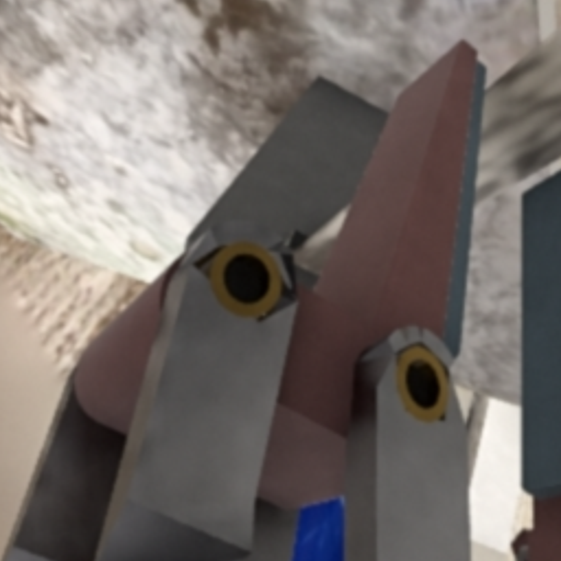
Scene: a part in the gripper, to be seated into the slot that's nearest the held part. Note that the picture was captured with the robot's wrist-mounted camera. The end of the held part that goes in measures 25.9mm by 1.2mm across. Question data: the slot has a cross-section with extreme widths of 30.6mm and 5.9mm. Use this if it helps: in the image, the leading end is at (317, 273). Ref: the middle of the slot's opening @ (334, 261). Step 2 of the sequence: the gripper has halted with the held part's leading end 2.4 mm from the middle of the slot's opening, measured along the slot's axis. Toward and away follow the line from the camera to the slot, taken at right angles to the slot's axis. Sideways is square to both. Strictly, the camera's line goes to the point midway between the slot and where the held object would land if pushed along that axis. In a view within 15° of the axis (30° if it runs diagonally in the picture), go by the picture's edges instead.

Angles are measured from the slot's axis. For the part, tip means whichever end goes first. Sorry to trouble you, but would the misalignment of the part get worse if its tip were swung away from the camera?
No
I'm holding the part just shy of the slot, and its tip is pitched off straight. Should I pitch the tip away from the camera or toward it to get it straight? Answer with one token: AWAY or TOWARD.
AWAY
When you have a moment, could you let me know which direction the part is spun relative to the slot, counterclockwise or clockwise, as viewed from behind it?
Counterclockwise
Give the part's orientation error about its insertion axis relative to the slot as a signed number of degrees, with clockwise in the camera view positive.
-28°
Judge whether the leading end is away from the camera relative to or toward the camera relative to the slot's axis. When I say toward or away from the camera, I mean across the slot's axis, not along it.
Toward
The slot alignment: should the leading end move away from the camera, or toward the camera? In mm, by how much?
Away, 6.8 mm
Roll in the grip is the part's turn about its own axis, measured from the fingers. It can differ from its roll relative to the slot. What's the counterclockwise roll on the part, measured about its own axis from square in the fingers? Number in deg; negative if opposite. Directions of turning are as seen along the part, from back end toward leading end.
20
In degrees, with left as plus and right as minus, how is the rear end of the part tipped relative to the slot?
-18°
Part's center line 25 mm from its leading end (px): (370, 236)
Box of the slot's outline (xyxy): [284, 228, 383, 296]
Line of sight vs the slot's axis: 27°
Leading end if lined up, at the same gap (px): (336, 258)
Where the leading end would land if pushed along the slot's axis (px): (315, 276)
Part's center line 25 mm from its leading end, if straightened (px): (338, 232)
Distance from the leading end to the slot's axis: 7.4 mm
